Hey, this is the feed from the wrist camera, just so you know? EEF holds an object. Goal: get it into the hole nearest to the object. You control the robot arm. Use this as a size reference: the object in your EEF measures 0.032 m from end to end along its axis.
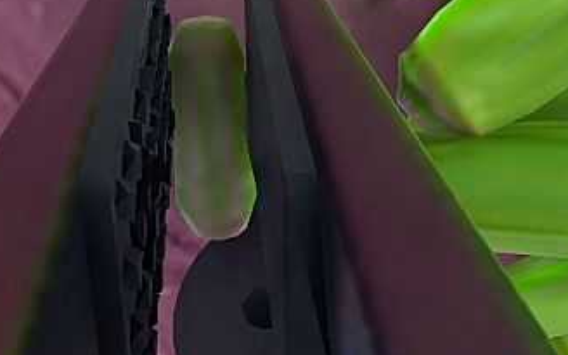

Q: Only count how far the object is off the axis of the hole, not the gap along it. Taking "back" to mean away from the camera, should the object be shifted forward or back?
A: forward

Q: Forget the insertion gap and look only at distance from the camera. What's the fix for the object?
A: Move it toward the camera.

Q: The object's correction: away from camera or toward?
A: Toward the camera.

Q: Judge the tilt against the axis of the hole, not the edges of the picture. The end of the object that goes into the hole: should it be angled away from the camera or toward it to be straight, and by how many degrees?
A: Away from the camera, 8°

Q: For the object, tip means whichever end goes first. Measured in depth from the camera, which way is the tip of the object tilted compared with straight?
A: Toward the camera

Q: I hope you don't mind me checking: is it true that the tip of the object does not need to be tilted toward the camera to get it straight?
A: Yes

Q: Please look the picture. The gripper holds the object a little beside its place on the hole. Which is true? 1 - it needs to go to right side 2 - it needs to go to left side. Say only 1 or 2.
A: 1

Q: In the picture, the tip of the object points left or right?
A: left
